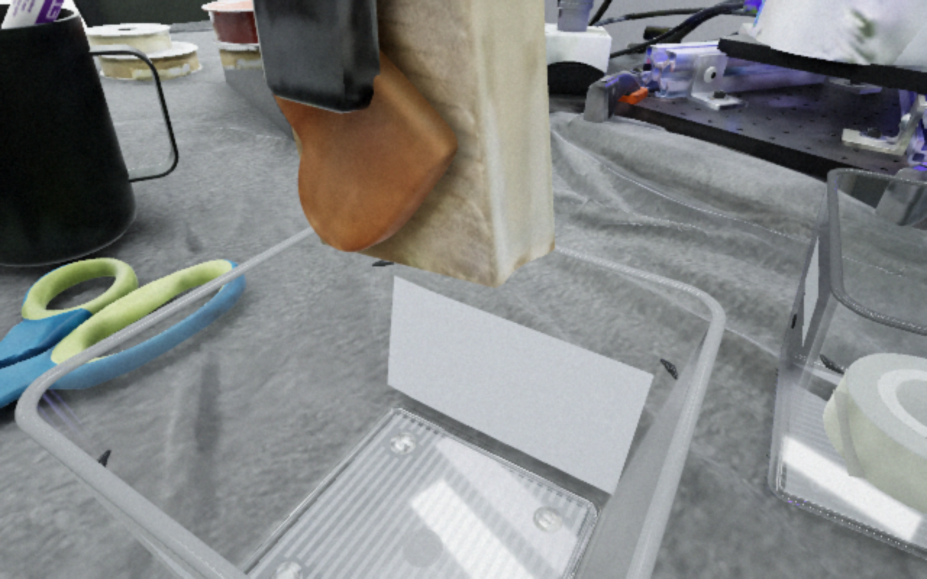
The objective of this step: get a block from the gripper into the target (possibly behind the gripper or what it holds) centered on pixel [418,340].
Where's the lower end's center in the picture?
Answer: [429, 247]
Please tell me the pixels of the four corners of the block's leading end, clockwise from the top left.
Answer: [319, 245], [383, 218], [557, 249], [496, 290]
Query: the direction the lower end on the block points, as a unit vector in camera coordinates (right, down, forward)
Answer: [0.11, 0.89, 0.43]
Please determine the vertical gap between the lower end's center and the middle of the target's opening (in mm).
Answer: 10 mm
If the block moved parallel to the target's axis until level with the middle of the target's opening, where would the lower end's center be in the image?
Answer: [429, 286]
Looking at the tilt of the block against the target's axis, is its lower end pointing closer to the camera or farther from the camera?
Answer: Closer
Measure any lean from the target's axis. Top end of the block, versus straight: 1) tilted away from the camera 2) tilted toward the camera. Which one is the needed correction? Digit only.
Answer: 2
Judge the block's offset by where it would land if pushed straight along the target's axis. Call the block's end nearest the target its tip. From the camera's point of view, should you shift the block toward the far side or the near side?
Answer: The near side
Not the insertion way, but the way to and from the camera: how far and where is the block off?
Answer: 18 mm too far from the camera
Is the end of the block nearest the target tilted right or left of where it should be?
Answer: right
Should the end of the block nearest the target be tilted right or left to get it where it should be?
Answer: left
